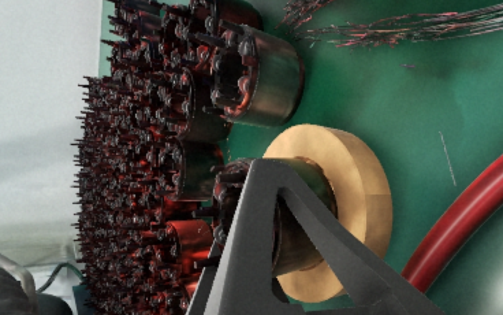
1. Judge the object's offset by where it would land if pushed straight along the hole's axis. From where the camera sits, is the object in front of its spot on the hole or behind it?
in front
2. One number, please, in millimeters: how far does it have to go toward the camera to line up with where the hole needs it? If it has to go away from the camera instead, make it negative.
-7.5 mm
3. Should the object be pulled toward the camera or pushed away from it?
pushed
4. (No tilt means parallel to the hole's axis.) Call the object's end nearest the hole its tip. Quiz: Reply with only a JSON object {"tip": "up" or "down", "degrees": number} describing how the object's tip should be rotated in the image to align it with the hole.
{"tip": "down", "degrees": 4}
